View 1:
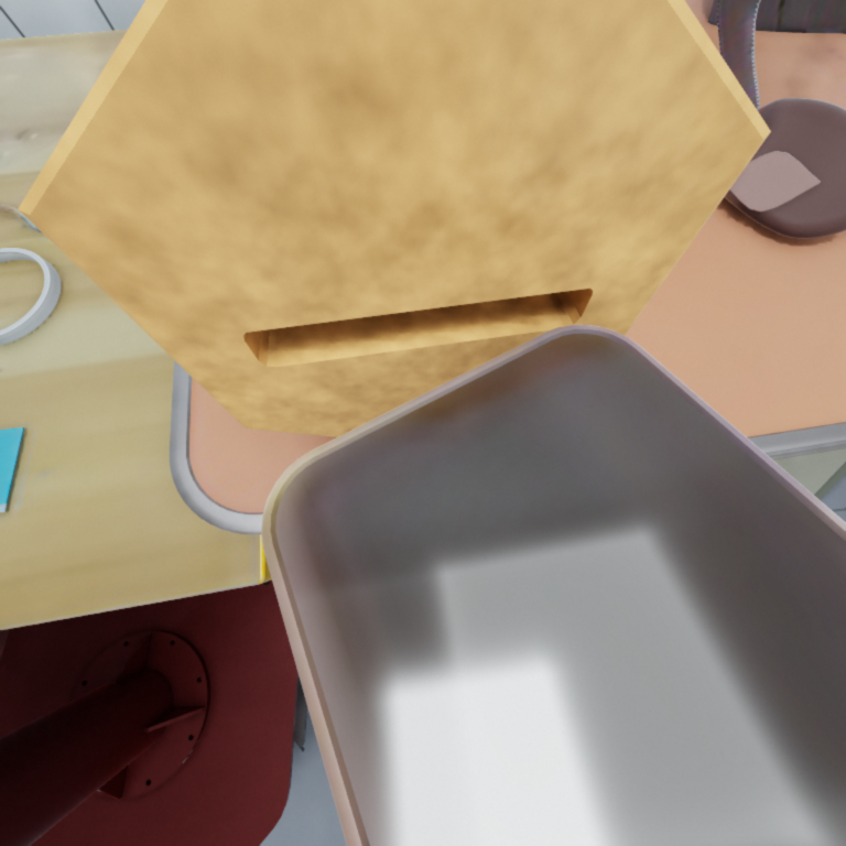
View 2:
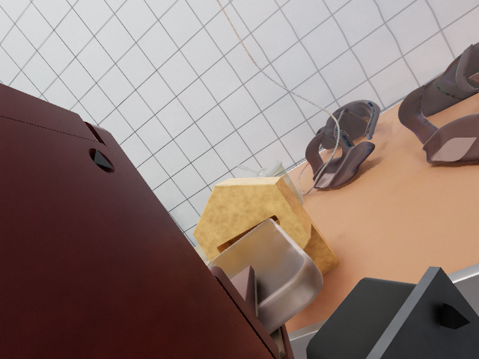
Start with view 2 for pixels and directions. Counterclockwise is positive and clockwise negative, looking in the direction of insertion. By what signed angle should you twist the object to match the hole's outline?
-4.1°
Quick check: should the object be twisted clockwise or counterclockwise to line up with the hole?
clockwise
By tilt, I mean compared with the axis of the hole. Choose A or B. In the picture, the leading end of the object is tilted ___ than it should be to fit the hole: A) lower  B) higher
A
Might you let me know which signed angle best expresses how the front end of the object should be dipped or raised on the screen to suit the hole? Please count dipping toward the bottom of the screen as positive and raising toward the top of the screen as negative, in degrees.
-11.5°
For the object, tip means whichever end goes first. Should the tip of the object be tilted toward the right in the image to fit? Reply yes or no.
yes
